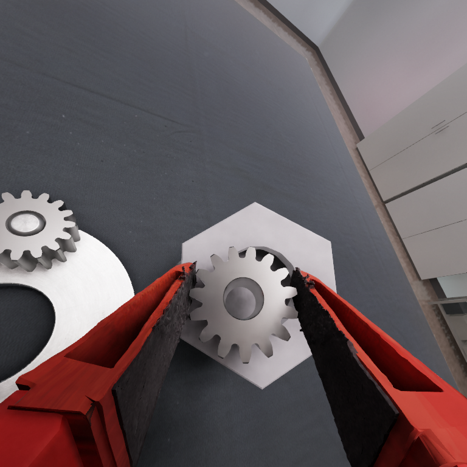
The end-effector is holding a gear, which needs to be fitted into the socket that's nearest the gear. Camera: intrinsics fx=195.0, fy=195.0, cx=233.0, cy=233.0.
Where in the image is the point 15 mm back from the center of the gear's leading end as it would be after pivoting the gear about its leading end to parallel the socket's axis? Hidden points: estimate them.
(241, 307)
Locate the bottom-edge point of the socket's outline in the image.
(259, 332)
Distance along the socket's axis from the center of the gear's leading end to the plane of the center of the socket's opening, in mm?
Unclear when looking along the axis: probably 0 to 11 mm. A side view would help.
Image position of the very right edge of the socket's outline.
(299, 287)
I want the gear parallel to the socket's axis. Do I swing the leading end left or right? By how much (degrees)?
1° right
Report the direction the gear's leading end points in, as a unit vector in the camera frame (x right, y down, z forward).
[-0.01, 0.40, 0.92]
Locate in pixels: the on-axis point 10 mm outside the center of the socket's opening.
(261, 288)
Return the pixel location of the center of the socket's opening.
(258, 287)
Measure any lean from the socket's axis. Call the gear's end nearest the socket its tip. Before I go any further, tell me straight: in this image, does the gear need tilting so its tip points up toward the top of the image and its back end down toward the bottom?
Yes
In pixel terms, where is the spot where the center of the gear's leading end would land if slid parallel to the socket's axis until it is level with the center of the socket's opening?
(240, 300)
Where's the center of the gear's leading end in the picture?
(240, 302)
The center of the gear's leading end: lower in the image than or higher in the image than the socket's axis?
lower
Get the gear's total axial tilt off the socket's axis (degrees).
12
